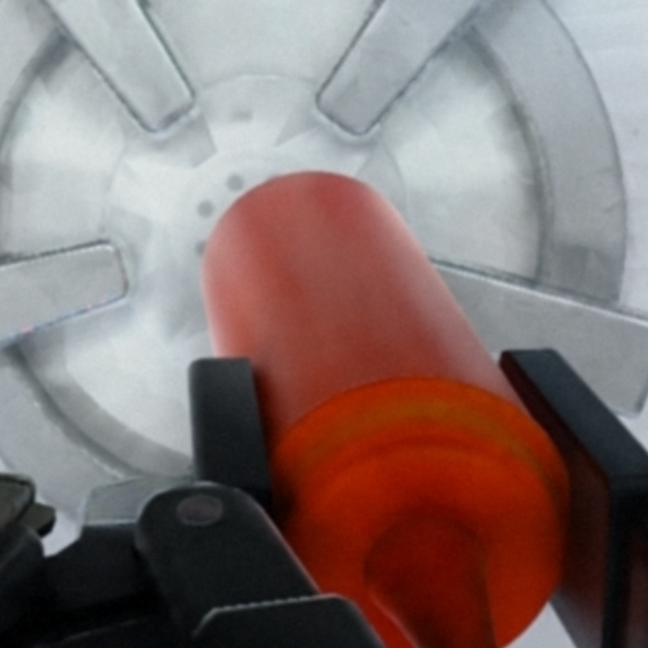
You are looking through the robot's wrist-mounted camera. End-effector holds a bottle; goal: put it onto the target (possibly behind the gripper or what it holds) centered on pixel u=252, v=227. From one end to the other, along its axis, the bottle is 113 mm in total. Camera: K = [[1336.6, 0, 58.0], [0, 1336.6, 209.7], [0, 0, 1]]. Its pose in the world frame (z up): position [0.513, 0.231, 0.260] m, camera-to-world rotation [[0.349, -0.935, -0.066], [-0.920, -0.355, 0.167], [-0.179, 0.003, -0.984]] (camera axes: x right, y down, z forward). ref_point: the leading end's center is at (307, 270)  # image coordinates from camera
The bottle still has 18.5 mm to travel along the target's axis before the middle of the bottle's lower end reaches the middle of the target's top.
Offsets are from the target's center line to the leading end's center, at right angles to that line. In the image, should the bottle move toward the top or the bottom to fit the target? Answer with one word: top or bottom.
top
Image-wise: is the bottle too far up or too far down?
Too far down
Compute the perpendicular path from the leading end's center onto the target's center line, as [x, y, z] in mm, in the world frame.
[3.1, 11.5, 0.0]
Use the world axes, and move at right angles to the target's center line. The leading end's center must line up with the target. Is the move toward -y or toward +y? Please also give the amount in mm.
+y, 12 mm
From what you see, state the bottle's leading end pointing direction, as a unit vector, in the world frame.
[0.22, 0.21, -0.95]
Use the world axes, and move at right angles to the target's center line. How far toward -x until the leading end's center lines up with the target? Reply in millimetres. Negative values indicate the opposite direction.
-3
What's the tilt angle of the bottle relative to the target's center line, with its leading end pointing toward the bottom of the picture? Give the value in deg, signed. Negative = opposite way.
-16
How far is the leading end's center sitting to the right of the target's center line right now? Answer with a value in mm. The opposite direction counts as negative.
10
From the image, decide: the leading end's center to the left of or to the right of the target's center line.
Right
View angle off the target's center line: 2°
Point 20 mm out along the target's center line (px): (248, 229)
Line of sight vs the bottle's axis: 20°
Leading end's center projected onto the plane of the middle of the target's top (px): (306, 265)
